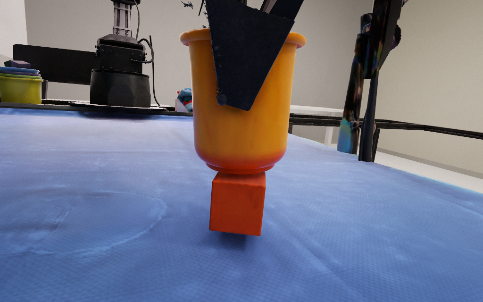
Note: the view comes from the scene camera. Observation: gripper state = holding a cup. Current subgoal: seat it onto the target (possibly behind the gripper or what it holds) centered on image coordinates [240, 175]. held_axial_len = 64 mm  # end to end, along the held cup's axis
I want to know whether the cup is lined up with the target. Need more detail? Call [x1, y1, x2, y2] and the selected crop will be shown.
[170, 90, 290, 210]
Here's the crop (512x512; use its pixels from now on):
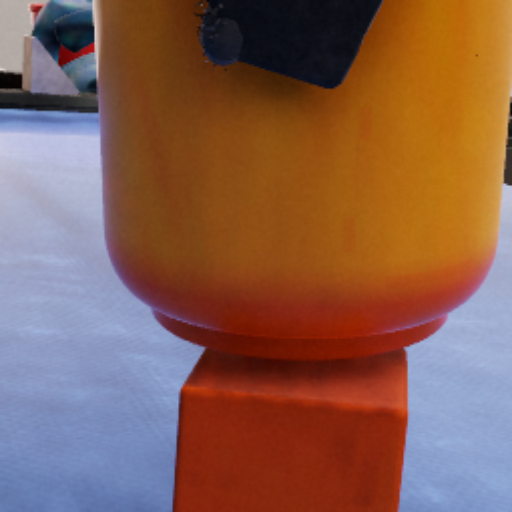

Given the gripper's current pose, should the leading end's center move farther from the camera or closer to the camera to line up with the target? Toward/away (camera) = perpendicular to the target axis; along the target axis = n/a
Closer

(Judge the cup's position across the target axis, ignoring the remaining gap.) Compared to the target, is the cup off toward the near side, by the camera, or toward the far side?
Toward the far side, 15 mm.

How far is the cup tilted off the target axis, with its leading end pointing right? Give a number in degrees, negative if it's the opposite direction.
3

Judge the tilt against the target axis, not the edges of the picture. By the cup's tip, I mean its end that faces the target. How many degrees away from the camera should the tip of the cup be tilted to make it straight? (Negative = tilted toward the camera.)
-4°

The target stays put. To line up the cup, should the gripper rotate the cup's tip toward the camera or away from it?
Rotate the tip 4° toward the camera.
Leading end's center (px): [299, 307]
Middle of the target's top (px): [302, 364]
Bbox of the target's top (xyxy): [176, 325, 411, 411]
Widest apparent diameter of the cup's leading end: 296 px
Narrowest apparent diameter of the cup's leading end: 96 px
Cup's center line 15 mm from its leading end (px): [302, 193]
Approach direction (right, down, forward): [-0.08, 0.98, 0.20]
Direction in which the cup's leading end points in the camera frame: [-0.02, 0.96, 0.28]
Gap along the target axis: 3 mm
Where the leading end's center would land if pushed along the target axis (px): [297, 330]
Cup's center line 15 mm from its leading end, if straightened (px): [309, 192]
